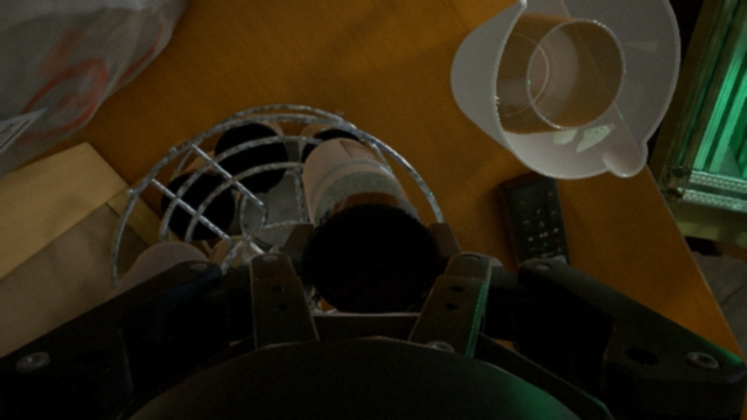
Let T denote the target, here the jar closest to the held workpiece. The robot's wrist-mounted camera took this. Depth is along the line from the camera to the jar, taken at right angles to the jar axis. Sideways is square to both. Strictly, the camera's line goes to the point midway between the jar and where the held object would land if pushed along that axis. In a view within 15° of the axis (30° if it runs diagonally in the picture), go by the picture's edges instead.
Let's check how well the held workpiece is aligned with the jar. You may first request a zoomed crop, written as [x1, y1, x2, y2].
[230, 130, 450, 350]
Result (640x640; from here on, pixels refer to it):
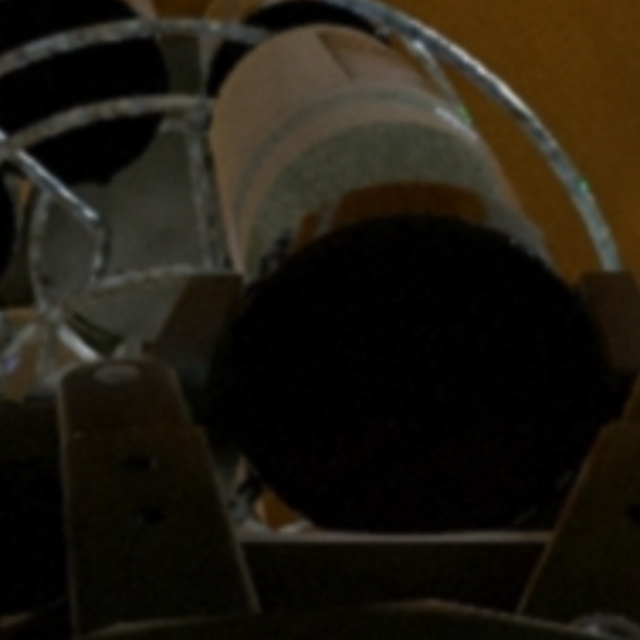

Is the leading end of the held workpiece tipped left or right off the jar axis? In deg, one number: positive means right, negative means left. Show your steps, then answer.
Leading end at (412, 347)
10 mm back along its center line: (413, 383)
If it were straight, that would be at (426, 375)
The difference has a component of 14.9 px left
At about 8.26 px/mm, that's 14.9 / 8.26 = 1.8 mm
Its rear end leans asin(1.8 / 10) = 10° that way, so its leading end points right
=> 10

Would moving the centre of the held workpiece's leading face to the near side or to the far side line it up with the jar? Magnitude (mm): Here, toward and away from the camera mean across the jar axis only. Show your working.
Leading end at (412, 347), jar at (374, 233)
Gap along the axis ≈ 30.2 mm
Pushed straight on, it lands at (376, 277)
Its miss has a component of 40.4 px to the far side
Scale that way ≈ 6.43 px/mm
Offset = 40.4 / 6.43 = 6.3 mm
=> 6.3 mm to the near side
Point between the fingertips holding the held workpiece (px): (414, 340)
